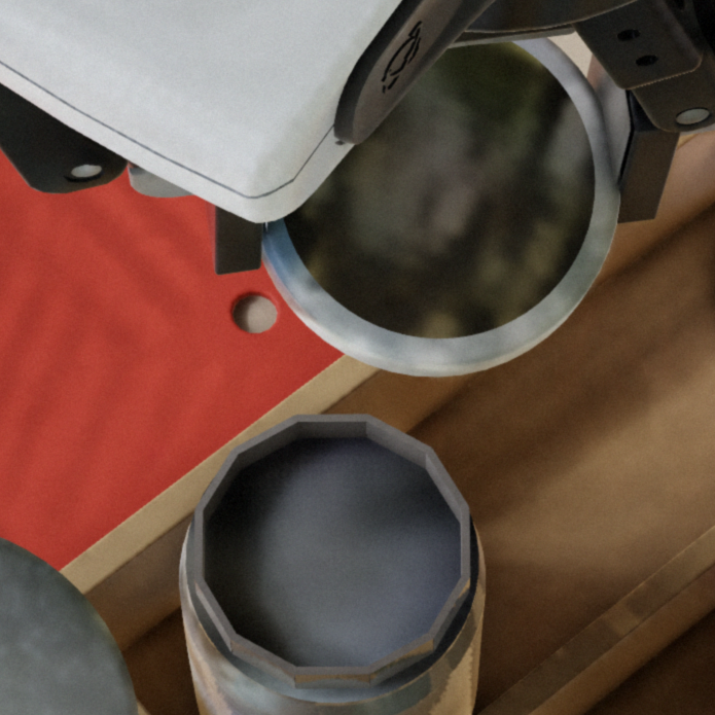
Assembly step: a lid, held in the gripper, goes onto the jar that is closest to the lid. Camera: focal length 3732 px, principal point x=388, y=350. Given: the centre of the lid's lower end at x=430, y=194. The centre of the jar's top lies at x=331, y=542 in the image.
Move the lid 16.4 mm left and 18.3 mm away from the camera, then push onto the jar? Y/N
No. That move goes the wrong way. Swing the lid's upper end 3° left and 14° away from the camera, pivoting on its leading end. Shift the lid 16.4 mm left and 18.3 mm towards the camera. Then guide it straight on.
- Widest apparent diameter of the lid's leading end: 368 px
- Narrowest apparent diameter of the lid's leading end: 358 px
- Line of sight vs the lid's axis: 11°
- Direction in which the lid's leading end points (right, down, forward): [-0.05, 0.15, 0.99]
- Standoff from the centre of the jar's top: 102.8 mm
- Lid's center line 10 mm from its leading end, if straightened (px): x=431, y=165
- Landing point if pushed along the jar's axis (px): x=425, y=442
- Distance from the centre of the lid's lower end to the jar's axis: 24.6 mm
